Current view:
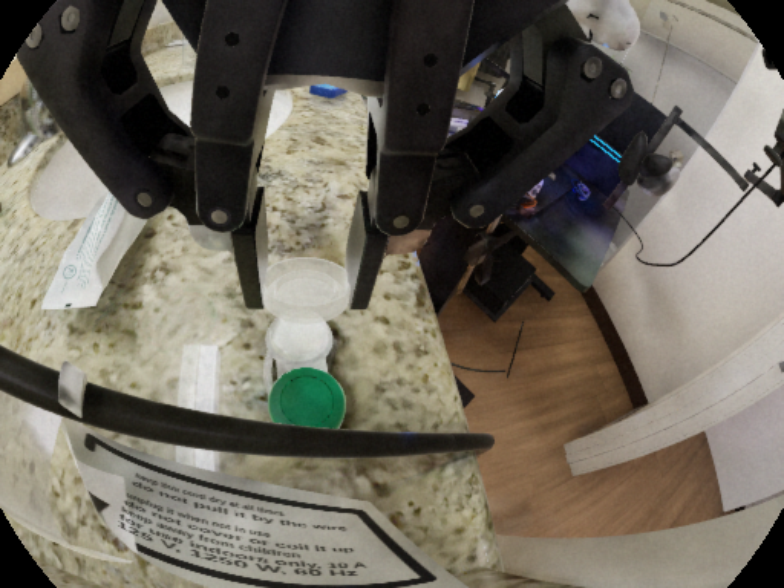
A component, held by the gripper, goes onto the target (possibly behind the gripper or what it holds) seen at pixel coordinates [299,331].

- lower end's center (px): (306, 295)
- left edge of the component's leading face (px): (262, 294)
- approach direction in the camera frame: [-0.25, 0.59, 0.77]
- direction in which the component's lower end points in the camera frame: [-0.18, 0.83, 0.53]
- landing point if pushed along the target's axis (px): (304, 340)
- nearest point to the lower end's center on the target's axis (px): (299, 284)
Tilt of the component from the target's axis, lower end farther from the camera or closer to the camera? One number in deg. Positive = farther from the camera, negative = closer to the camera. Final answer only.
-19.8
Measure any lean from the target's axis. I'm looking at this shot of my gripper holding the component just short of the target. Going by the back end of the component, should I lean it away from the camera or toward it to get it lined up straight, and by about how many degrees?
Toward the camera, 19.8°
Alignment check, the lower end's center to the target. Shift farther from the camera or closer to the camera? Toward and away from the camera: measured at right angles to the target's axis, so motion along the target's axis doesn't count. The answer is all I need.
farther
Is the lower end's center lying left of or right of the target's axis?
right
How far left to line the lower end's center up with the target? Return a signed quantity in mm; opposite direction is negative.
2.5
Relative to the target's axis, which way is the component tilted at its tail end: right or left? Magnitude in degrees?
0.2 degrees left
